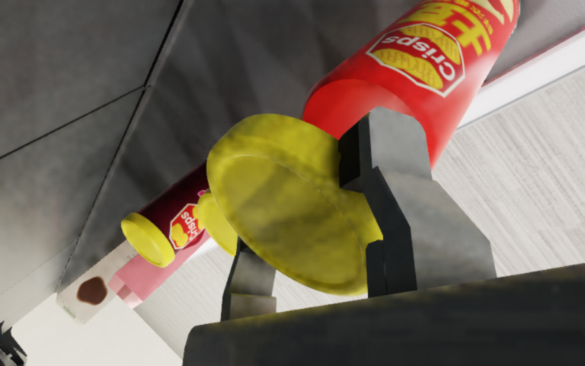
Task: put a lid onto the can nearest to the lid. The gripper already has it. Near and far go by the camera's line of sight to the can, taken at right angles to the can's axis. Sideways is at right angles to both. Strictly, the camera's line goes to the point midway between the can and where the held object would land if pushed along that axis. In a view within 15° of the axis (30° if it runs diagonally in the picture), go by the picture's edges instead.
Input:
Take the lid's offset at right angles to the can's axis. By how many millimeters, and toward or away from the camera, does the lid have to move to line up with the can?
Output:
7 mm away from the camera.
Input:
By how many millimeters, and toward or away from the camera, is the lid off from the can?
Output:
7 mm toward the camera.
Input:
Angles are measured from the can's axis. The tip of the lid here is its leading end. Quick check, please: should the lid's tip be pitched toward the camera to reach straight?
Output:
No
